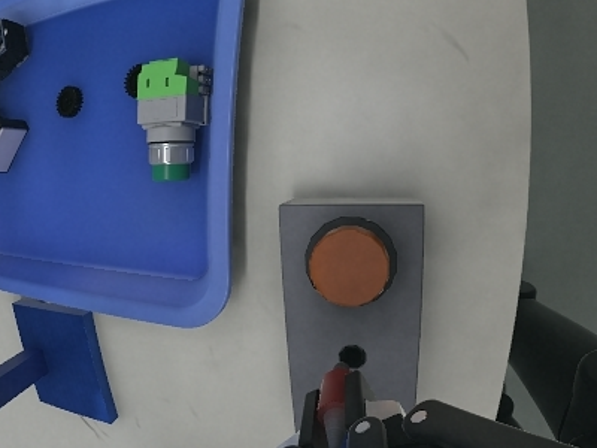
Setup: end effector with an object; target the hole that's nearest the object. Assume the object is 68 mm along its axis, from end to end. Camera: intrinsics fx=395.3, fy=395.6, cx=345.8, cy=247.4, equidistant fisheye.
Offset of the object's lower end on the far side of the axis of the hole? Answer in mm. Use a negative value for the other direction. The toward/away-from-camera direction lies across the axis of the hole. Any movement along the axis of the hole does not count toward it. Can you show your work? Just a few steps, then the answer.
Leading end at [341, 366], hole at [352, 357]
Gap along the axis ≈ 14.9 mm
Pushed straight in, it lands at [344, 351]
Its miss has a component of 3.9 px to the near side
Scale that way ≈ 1.66 px/mm
Offset = 3.9 / 1.66 = 2.3 mm
Answer: -2.3
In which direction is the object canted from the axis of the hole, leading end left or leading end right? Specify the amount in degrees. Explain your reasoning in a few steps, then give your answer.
Leading end at [341, 366]
50 mm back along its center line: [336, 424]
If it were straight, that would be at [328, 429]
The difference has a component of 6.8 px right
At about 2.66 px/mm, that's 6.8 / 2.66 = 2.6 mm
Its rear end leans asin(2.6 / 50) = 3° that way, so its leading end points left
Answer: 3° left
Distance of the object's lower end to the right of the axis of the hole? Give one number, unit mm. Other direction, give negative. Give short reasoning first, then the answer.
Leading end at [341, 366], hole at [352, 357]
Gap along the axis ≈ 14.9 mm
Pushed straight in, it lands at [344, 351]
Its miss has a component of 8.7 px left
Scale that way ≈ 1.91 px/mm
Offset = 8.7 / 1.91 = 4.6 mm
Answer: -4.6
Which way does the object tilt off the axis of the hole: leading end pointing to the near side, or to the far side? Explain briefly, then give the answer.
If it were straight, the object would be seen about 30° from end-on
It's seen about 27° from end-on
Its rear end leans 30 - 27 = 3° to the near side, so its leading end points to the far side
Answer: far side
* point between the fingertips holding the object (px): [342, 397]
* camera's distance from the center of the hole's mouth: 21.0 cm
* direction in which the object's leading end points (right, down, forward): [0.03, -0.17, 0.98]
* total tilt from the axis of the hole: 4°
